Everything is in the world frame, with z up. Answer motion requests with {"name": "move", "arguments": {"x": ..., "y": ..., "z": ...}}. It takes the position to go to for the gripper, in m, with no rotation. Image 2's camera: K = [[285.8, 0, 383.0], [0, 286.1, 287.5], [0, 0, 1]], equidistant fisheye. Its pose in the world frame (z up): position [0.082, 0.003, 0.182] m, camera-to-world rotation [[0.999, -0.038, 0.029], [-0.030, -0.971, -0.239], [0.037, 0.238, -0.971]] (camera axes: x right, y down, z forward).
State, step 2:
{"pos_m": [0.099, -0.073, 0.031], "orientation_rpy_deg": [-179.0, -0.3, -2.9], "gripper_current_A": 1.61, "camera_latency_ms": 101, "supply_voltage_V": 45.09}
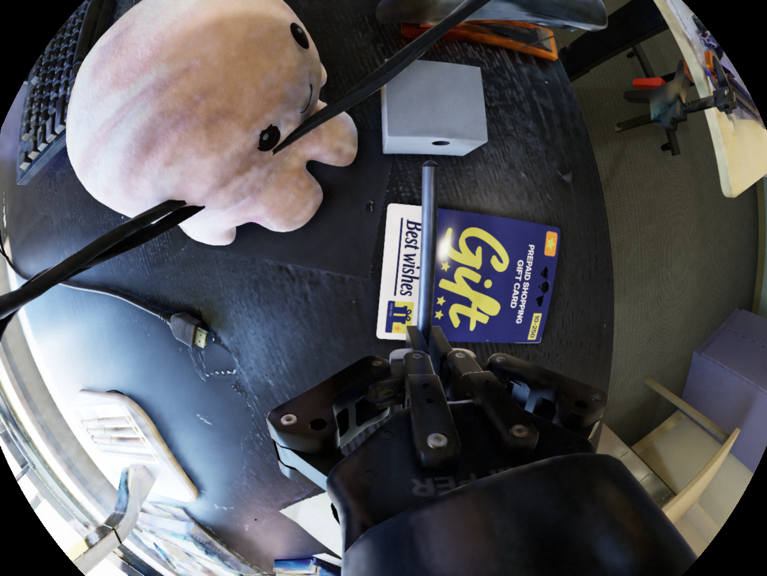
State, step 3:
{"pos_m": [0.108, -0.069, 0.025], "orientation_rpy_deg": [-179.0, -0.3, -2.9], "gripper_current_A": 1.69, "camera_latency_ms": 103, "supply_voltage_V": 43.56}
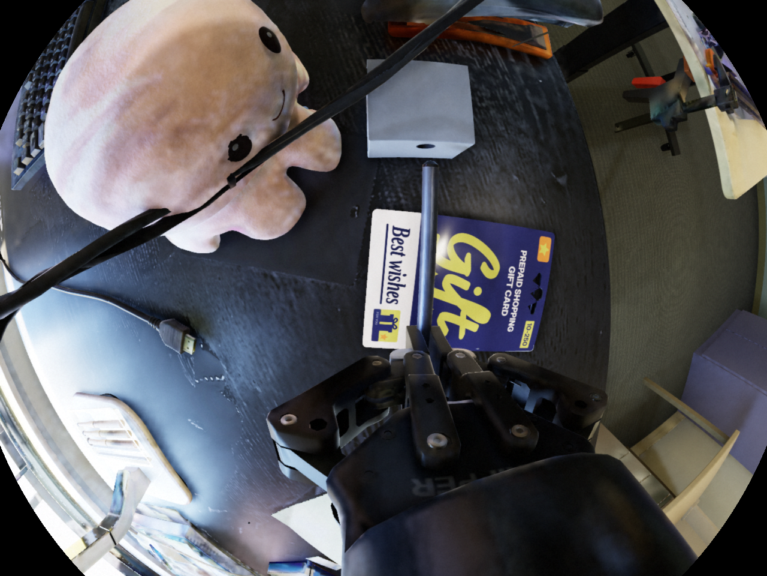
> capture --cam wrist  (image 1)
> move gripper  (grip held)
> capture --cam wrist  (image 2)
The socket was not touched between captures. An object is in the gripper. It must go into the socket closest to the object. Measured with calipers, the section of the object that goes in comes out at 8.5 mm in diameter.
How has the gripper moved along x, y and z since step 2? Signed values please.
[0.009, 0.004, -0.006]
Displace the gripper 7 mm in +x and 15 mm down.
{"name": "move", "arguments": {"x": 0.115, "y": -0.069, "z": 0.010}}
